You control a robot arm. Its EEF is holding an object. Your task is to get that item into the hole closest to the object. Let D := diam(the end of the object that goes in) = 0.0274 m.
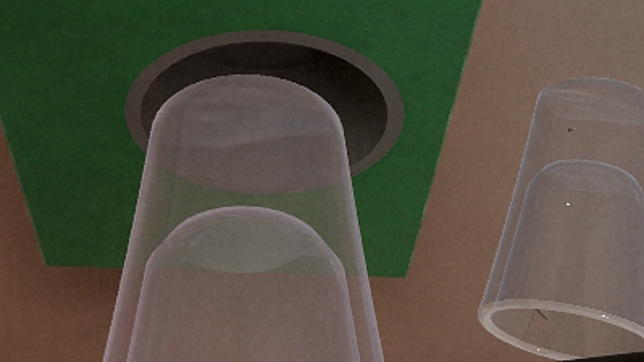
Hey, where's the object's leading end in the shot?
(246, 134)
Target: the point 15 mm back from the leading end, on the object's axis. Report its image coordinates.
(245, 233)
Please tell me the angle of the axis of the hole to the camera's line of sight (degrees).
54.2 degrees
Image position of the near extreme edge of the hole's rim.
(264, 41)
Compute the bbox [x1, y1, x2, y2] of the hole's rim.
[141, 41, 388, 186]
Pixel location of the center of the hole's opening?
(262, 120)
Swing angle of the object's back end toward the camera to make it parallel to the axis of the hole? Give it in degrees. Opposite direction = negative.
-4.3
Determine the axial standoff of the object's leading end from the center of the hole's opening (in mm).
2.2 mm
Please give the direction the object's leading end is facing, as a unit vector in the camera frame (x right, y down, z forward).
[0.06, -0.73, 0.68]
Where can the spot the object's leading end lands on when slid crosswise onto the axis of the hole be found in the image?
(262, 135)
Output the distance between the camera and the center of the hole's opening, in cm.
13.2 cm
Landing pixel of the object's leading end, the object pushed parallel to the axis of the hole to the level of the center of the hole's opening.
(247, 119)
